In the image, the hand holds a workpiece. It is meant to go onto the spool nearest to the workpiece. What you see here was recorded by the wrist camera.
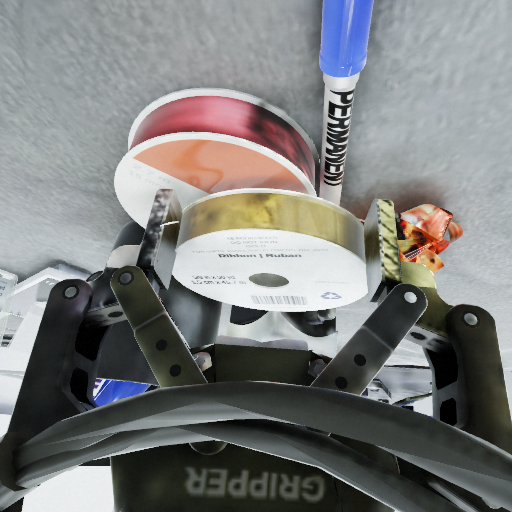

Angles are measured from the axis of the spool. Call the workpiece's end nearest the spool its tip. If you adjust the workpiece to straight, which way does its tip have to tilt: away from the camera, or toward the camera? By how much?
Away from the camera, 2 degrees
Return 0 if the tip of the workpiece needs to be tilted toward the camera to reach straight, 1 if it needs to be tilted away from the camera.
1
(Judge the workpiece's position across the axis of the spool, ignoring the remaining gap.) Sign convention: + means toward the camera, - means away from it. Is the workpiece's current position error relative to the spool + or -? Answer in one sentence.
The error is -.
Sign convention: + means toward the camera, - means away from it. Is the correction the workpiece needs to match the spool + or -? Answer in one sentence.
The correction is +.
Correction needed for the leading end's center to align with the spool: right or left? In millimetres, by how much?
Left, 29.1 mm
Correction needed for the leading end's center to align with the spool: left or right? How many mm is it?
Left, 29.1 mm
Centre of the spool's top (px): (217, 211)
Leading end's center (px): (270, 244)
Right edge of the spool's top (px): (316, 225)
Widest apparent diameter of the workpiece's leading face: 193 px
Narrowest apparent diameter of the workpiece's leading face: 92 px
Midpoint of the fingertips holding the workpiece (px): (274, 188)
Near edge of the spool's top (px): (217, 136)
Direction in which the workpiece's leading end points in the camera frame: [0.10, -0.90, 0.43]
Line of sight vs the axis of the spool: 57°
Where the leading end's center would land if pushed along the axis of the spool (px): (271, 234)
